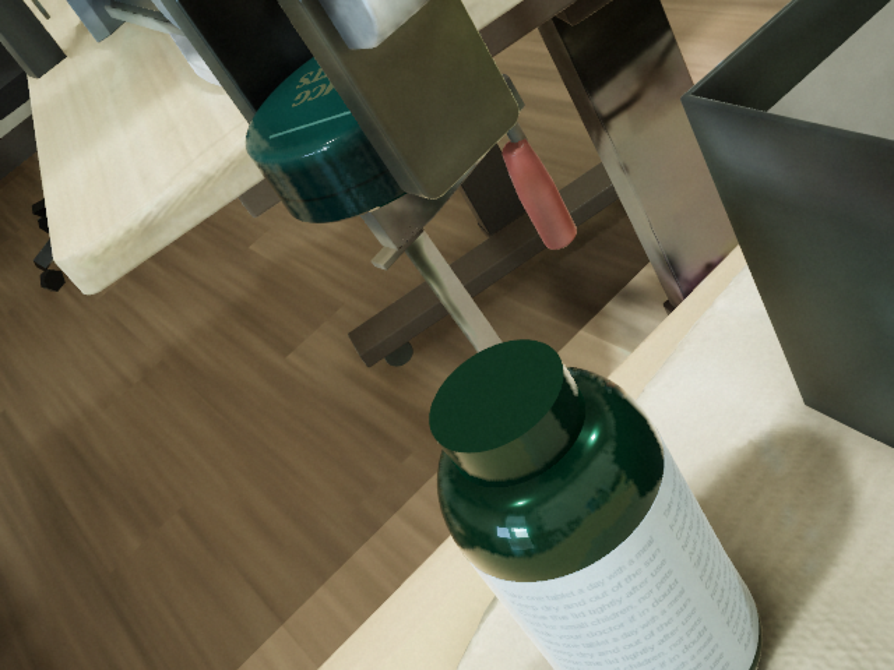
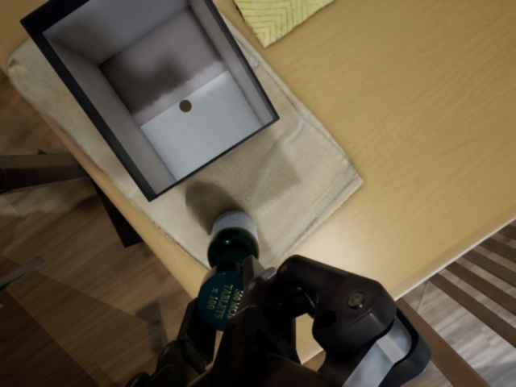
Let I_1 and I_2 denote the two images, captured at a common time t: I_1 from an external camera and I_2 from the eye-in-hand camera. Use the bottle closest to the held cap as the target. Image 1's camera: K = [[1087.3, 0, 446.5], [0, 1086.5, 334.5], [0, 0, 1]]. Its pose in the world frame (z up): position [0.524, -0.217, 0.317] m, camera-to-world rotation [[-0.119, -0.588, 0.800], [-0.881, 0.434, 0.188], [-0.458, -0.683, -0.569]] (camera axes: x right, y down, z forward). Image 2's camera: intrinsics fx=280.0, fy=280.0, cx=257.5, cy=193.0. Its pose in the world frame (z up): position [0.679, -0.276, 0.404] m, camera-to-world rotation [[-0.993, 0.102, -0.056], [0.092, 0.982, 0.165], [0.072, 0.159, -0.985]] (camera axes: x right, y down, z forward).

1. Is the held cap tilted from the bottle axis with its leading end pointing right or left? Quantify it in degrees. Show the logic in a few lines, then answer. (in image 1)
Leading end at (386, 147)
10 mm back along its center line: (355, 99)
If it were straight, that would be at (356, 100)
The difference has a component of 0.3 px left
At about 6.06 px/mm, that's 0.3 / 6.06 = 0.0 mm
Its tail end leans asin(0.0 / 10) = 0° that way
Answer: 0°
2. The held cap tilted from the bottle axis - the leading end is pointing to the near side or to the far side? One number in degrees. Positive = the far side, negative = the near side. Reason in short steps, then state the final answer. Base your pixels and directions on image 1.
If it were straight, the held cap would be seen about 65° from end-on
It's seen about 67° from end-on
Its tail end leans 67 - 65 = 2° to the far side, so its leading end points to the near side
Answer: -2
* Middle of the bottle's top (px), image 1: (494, 394)
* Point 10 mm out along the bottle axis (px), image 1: (472, 361)
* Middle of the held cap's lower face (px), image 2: (231, 291)
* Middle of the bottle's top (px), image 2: (233, 264)
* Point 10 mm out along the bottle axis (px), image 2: (233, 269)
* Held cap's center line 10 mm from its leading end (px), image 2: (231, 299)
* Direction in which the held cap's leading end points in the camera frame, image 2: [-0.05, -0.17, 0.98]
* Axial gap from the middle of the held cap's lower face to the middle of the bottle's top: 59.9 mm
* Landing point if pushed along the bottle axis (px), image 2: (233, 255)
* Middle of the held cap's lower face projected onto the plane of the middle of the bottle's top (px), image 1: (531, 379)
